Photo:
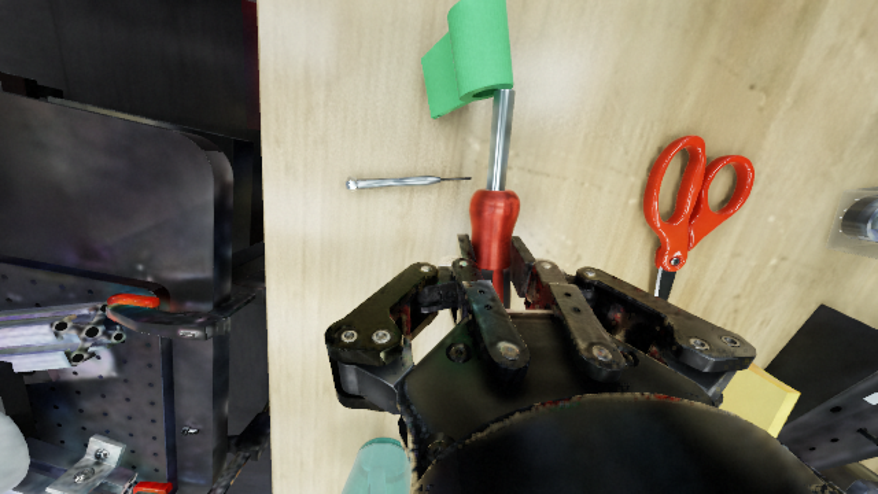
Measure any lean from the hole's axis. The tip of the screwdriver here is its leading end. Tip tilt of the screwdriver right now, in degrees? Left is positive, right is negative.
-12°
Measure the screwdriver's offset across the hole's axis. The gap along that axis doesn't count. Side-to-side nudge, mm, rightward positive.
-9 mm
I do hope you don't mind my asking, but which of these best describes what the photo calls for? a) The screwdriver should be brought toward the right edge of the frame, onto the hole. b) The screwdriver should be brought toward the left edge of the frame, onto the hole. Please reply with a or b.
b
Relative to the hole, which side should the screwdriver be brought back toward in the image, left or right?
Left
